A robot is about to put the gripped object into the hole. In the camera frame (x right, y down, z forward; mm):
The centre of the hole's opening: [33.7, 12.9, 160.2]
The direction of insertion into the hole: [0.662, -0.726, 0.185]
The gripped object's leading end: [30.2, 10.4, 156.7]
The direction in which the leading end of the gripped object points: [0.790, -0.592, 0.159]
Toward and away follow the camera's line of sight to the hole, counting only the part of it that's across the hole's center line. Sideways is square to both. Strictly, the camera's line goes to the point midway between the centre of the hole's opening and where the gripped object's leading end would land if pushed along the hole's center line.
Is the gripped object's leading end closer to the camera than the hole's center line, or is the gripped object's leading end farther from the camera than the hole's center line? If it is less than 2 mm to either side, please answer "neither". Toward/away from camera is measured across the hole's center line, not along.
closer
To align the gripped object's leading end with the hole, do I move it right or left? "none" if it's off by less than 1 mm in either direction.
right
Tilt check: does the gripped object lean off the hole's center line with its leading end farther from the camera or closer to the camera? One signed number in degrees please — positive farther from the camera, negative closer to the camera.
1
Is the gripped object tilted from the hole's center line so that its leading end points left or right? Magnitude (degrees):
right, 11°
